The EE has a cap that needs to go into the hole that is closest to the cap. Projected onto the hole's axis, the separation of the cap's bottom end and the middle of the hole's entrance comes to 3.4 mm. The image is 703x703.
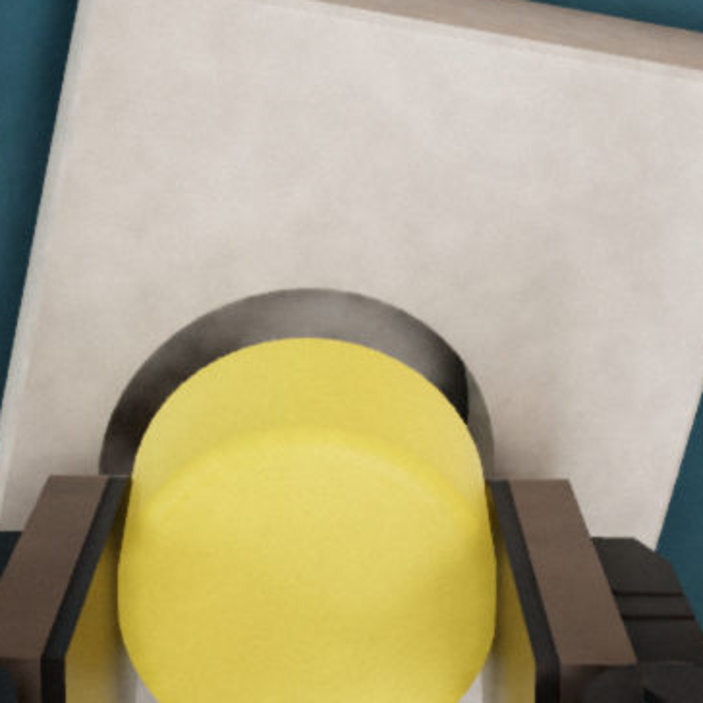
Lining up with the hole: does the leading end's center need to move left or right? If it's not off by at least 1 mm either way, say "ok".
ok

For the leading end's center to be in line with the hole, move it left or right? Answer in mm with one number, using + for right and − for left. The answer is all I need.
-0.2

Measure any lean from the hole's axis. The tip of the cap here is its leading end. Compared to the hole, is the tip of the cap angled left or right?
Right.

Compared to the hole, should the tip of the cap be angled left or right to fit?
Left.

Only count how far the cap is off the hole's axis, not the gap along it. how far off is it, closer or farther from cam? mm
farther, 0.7 mm

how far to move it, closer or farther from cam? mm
closer, 0.7 mm

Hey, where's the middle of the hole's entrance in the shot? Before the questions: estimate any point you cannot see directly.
(298, 473)

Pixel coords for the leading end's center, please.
(307, 498)

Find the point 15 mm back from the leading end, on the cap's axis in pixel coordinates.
(306, 593)

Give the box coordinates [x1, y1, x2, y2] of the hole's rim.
[99, 288, 493, 647]

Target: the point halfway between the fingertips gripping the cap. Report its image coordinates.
(308, 619)

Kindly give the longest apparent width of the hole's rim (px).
400 px

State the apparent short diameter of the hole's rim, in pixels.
354 px

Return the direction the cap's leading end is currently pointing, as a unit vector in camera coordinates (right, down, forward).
[0.02, -0.29, 0.96]

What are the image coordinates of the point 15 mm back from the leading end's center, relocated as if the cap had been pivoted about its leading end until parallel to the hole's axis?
(333, 592)

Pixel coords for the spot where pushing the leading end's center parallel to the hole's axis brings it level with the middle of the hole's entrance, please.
(302, 479)
